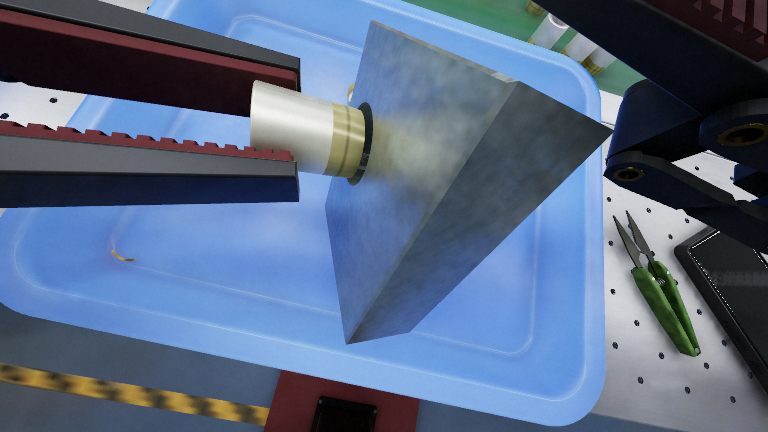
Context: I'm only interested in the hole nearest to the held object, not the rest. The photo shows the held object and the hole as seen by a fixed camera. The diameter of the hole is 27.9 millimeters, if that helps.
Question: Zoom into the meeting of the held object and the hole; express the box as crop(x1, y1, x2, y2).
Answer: crop(230, 40, 400, 210)
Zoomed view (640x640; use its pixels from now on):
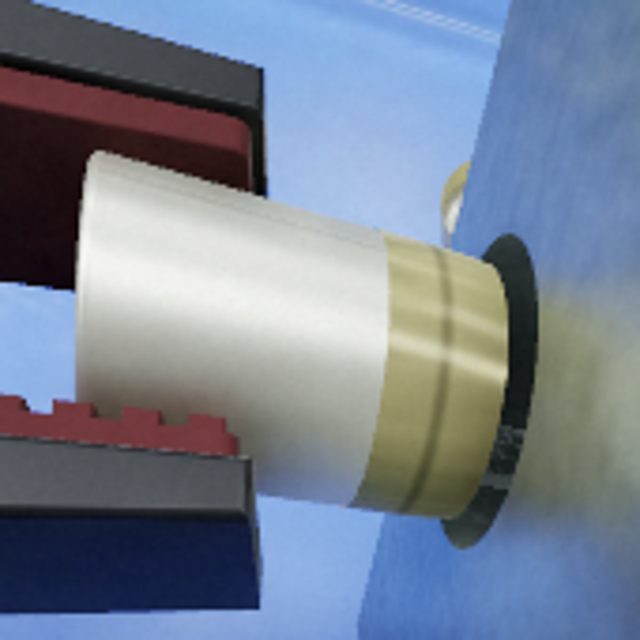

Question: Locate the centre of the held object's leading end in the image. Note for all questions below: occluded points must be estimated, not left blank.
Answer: (461, 395)

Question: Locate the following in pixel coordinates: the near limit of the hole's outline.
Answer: (530, 409)

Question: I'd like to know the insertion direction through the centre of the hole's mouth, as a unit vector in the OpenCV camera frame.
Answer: [0.90, 0.06, 0.44]

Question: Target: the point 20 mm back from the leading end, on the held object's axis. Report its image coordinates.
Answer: (230, 347)

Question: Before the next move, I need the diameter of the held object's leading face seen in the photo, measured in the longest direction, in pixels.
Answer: 260 px

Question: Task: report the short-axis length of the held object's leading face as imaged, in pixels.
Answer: 75 px

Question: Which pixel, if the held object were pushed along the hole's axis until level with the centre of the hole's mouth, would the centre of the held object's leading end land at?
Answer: (472, 397)

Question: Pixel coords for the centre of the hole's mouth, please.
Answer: (478, 398)

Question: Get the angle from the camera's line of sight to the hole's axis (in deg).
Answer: 73°

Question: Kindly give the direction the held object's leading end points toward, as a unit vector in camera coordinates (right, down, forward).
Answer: [0.89, 0.05, 0.45]

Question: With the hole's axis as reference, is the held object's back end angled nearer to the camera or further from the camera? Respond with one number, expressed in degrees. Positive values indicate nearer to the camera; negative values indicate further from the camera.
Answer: 1

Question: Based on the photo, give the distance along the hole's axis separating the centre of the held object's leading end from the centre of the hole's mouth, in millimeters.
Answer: 1.1 mm
